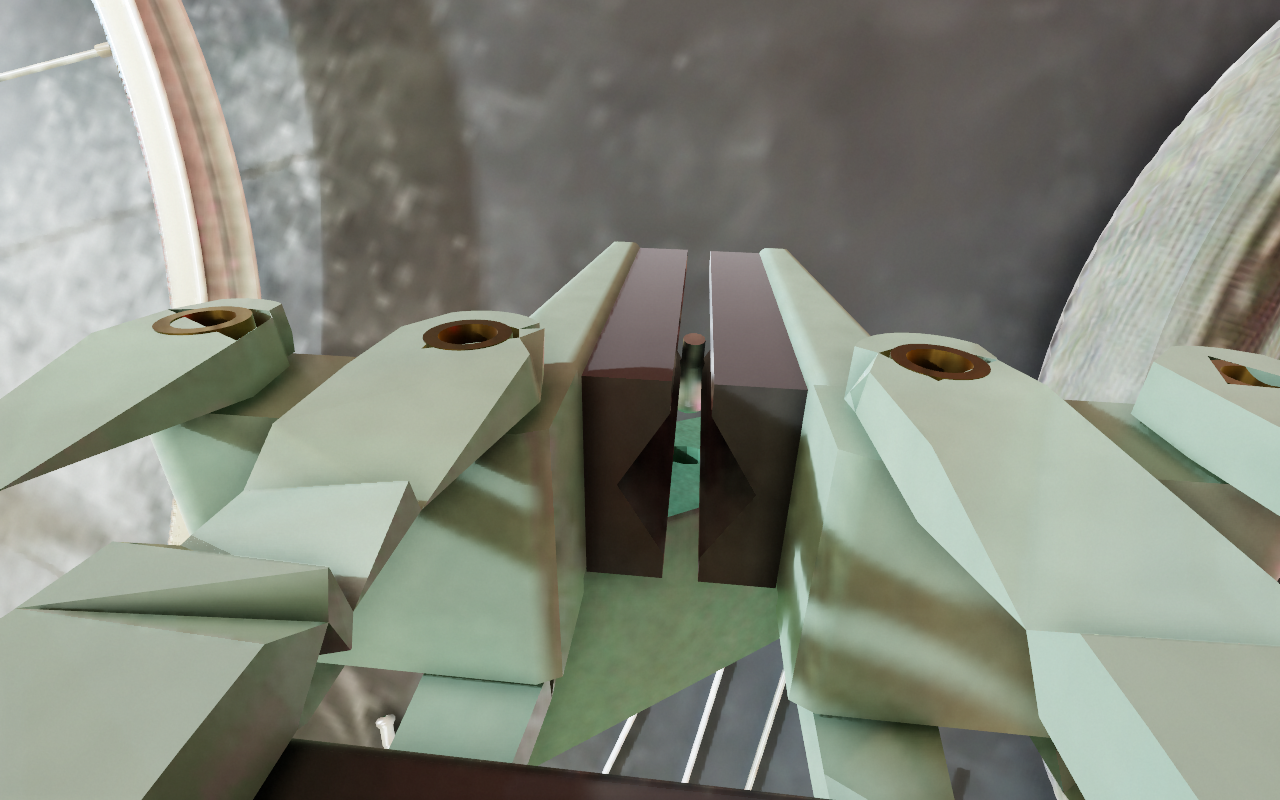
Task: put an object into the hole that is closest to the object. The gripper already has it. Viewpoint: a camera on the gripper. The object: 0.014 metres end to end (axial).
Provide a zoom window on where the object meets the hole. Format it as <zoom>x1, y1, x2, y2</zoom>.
<zoom>580, 300, 820, 540</zoom>
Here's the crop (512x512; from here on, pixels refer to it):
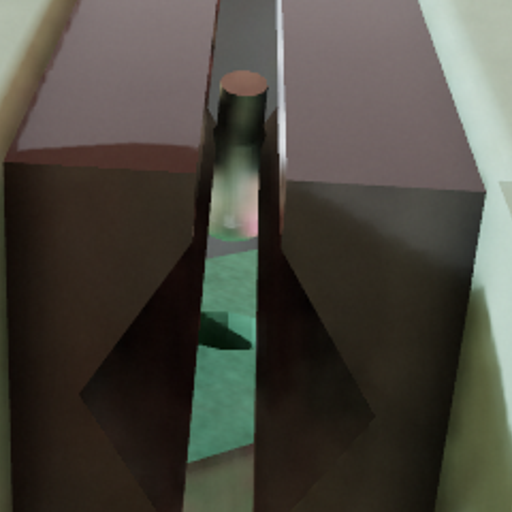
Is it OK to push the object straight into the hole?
Not yet. Tilt the object's tail end 21 deg further from the camera, pivoting on its leading end. Then push it straight in.
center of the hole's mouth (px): (224, 330)
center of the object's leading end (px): (231, 223)
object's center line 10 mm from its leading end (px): (240, 122)
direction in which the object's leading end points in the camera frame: [-0.02, 0.78, 0.62]
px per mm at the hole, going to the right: 12.0
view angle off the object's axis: 51 deg
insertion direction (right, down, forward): [-0.06, 0.95, 0.30]
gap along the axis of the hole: 0.009 m
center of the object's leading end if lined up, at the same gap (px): (234, 223)
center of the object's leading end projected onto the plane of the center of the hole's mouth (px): (221, 330)
